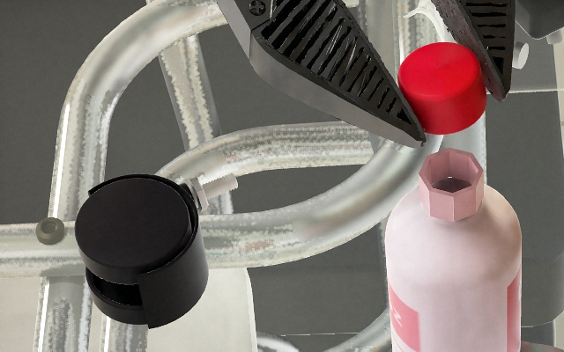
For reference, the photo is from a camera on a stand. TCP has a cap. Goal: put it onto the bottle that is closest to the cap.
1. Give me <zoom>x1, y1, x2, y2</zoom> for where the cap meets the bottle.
<zoom>330, 40, 520, 230</zoom>
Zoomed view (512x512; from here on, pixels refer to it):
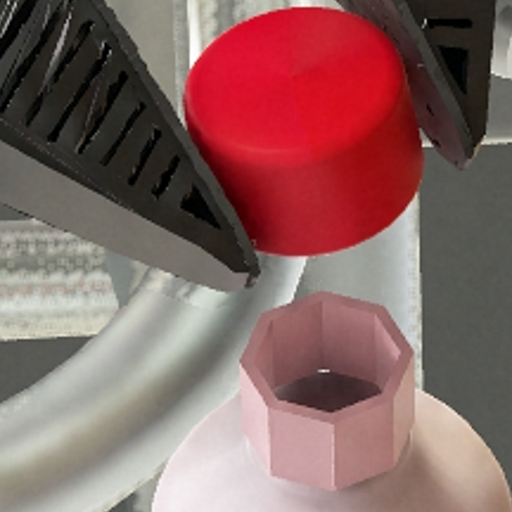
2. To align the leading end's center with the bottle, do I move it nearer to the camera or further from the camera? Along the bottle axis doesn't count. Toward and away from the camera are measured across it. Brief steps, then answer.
Leading end at (312, 181), bottle at (328, 356)
Gap along the axis ≈ 26.0 mm
Pushed straight on, it lands at (319, 340)
Its miss has a component of 16.3 px further from the camera
Scale that way ≈ 7.04 px/mm
Offset = 16.3 / 7.04 = 2.3 mm
Final answer: nearer
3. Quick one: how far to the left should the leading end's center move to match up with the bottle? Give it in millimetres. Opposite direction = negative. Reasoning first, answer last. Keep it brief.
Leading end at (312, 181), bottle at (328, 356)
Gap along the axis ≈ 26.0 mm
Pushed straight on, it lands at (319, 340)
Its miss has a component of 8.1 px to the left
Scale that way ≈ 9.22 px/mm
Offset = 8.1 / 9.22 = 0.9 mm
Final answer: -0.9
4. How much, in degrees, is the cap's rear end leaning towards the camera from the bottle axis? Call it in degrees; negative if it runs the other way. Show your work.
If it were straight, the cap would be seen about 42° from end-on
It's seen about 45° from end-on
Its rear end leans 45 - 42 = 3° further from the camera, so its leading end points nearer to the camera
Final answer: -3
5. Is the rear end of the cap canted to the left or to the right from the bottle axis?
left
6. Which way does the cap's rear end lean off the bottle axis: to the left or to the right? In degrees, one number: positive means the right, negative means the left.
-7
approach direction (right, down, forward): [0.09, 0.64, 0.76]
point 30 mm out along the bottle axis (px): (321, 172)
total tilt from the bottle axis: 7°
